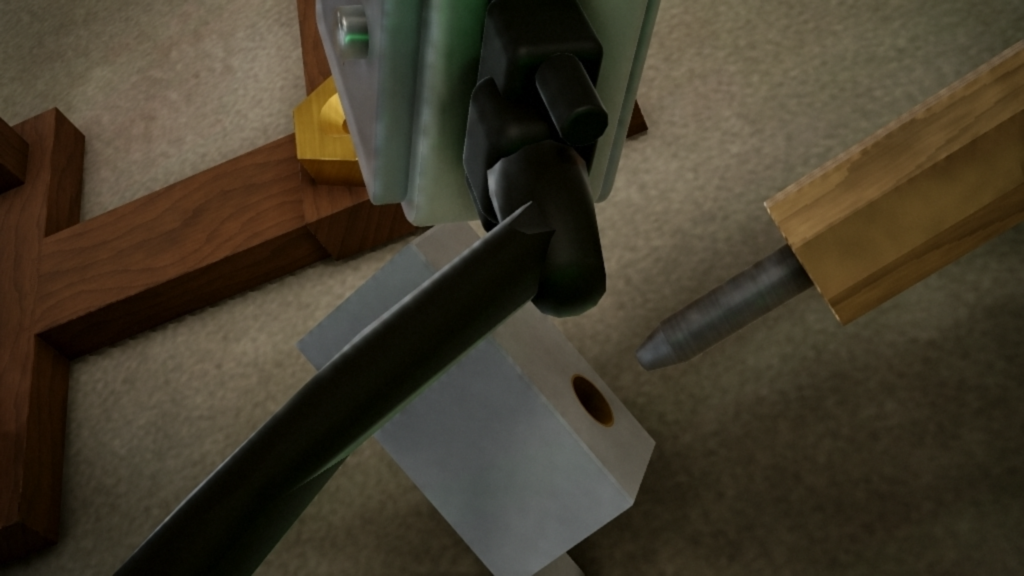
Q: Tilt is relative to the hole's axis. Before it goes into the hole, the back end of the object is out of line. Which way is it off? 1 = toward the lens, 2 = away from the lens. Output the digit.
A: 2

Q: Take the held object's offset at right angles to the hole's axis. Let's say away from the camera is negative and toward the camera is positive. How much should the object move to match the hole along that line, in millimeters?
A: -5.7 mm

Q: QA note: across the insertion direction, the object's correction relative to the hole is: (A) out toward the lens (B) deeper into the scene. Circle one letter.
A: B

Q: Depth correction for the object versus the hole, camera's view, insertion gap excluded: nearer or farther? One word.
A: farther

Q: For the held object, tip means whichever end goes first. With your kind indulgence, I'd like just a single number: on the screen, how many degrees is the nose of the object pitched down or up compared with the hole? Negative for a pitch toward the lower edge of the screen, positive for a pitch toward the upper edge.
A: +6°

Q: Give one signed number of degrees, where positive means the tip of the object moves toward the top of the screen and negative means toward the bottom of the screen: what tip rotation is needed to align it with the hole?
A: -6

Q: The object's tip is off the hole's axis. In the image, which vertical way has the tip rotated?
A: Up
